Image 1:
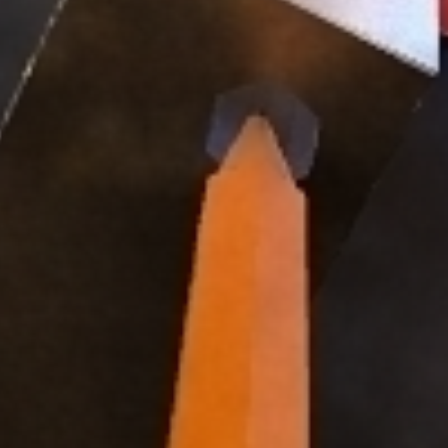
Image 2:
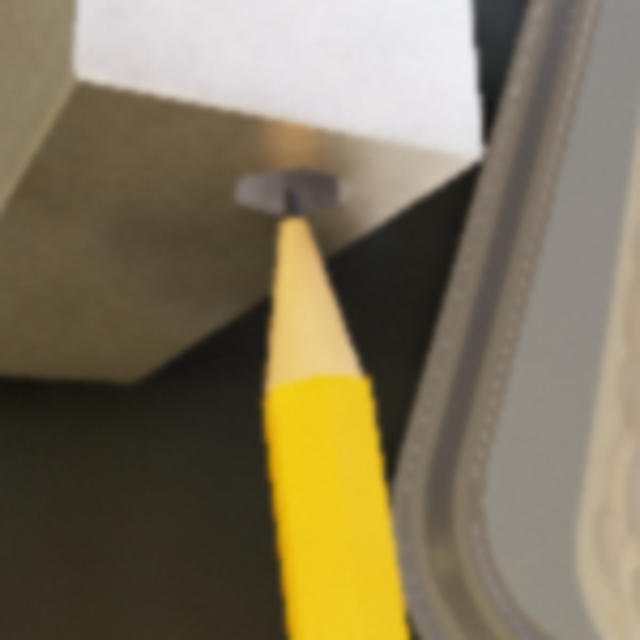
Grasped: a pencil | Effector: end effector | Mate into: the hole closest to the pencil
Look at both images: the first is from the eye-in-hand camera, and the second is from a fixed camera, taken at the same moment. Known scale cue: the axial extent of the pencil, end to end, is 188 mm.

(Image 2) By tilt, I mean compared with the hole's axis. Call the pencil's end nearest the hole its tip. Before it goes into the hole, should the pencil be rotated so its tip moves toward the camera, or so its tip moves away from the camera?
It should be rotated so its tip moves toward the camera.
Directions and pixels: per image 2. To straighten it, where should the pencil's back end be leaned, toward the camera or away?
It should be leaned away from the camera.
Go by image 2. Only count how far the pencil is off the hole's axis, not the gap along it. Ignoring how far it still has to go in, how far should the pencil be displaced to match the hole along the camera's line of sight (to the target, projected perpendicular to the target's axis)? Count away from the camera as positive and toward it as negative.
+2.5 mm
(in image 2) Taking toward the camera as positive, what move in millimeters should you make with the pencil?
-2.5 mm
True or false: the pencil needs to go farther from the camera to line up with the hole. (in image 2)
True
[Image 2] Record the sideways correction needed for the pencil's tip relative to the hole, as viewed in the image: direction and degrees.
Right, 6°
